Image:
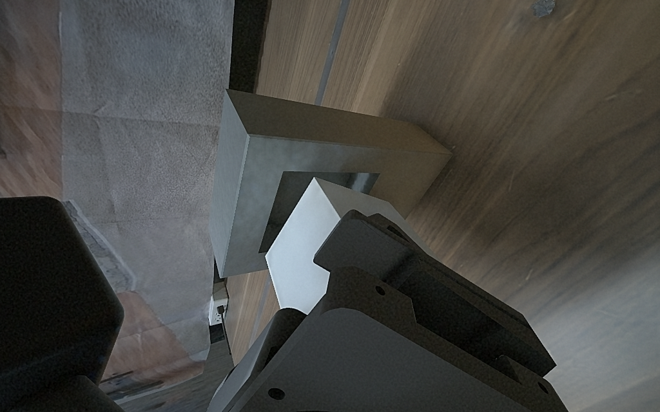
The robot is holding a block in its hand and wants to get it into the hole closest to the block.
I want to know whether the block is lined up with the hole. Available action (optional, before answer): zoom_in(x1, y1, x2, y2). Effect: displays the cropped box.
zoom_in(210, 120, 460, 370)
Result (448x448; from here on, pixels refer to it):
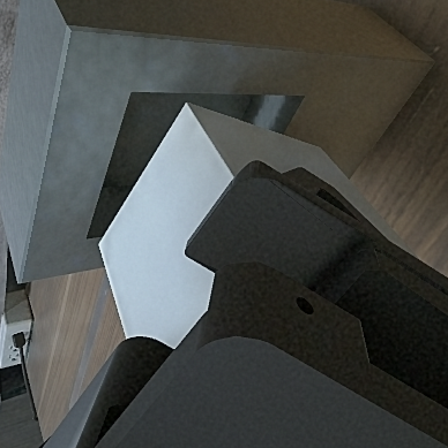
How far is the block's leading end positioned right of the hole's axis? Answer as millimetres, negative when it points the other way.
1.0
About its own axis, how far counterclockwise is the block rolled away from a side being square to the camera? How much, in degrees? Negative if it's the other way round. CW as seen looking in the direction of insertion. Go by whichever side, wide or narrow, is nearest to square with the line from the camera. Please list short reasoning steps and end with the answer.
Across its leading end, its midline runs from [172, 251] to [261, 126]
Square to the camera, that would run from [139, 236] to [287, 151]
So it's rolled about 36° counterclockwise
Answer: 36
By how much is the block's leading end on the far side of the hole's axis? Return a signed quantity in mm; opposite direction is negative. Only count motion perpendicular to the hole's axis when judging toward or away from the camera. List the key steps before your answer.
Leading end at [213, 193], hole at [195, 167]
Gap along the axis ≈ 10.6 mm
Pushed straight in, it lands at [202, 173]
Its miss has a component of 8.6 px away from the camera
Scale that way ≈ 1.51 px/mm
Offset = 8.6 / 1.51 = 5.7 mm
Answer: 5.7
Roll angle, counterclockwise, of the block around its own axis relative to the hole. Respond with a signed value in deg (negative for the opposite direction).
-14
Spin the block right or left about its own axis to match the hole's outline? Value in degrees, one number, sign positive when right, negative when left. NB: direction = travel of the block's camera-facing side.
-14
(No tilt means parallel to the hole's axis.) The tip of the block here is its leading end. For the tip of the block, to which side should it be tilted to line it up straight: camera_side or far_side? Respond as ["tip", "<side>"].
["tip", "camera_side"]
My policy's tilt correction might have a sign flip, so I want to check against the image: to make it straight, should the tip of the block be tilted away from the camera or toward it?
The tip should be tilted toward the camera.
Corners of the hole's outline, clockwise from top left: [131, 91], [305, 95], [236, 216], [85, 239]
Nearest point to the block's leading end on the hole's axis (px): [207, 187]
